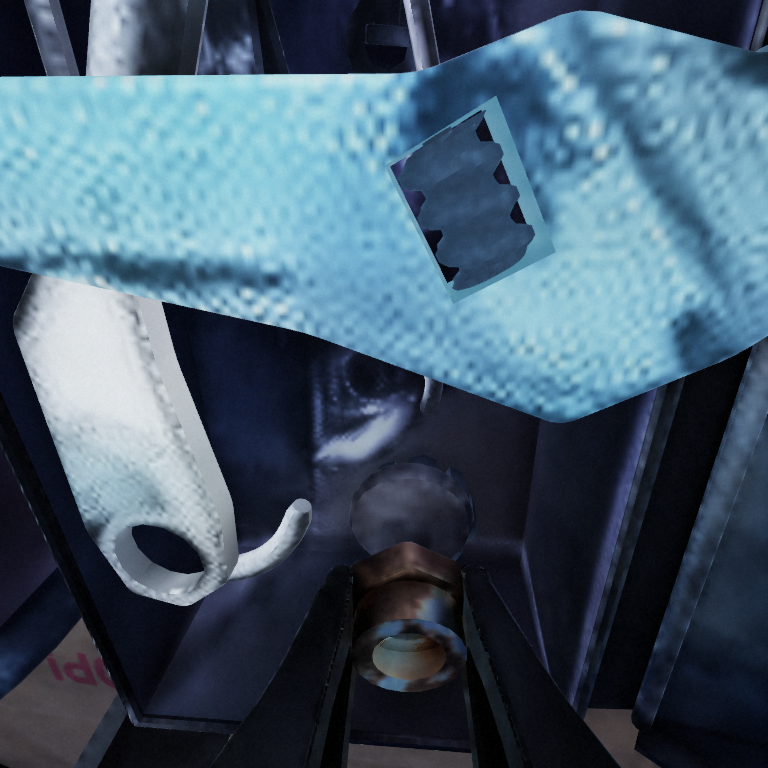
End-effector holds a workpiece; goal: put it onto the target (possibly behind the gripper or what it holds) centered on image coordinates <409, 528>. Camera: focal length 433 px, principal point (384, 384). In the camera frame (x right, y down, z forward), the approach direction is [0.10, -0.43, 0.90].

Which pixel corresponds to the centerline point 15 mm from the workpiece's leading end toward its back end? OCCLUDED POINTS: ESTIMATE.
(408, 652)
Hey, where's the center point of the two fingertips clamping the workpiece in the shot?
(407, 585)
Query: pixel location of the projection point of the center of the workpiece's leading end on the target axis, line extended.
(406, 579)
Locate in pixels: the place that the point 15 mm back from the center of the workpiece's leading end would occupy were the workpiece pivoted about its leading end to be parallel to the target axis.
(402, 652)
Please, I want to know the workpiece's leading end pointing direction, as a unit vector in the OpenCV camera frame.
[0.02, -0.43, 0.90]
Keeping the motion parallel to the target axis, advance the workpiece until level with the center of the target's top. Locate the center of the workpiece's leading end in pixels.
(409, 534)
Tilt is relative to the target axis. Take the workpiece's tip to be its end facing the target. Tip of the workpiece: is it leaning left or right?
Left.
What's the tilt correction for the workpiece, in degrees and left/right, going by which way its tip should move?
4.3° right
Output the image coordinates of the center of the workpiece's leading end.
(406, 585)
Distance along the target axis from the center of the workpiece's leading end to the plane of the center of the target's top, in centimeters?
1.52 cm
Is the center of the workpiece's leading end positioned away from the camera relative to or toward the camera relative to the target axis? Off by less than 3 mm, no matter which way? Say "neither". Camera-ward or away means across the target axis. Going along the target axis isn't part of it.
neither
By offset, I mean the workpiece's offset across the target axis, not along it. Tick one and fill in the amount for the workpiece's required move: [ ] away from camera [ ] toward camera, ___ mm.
Toward camera, 2.0 mm
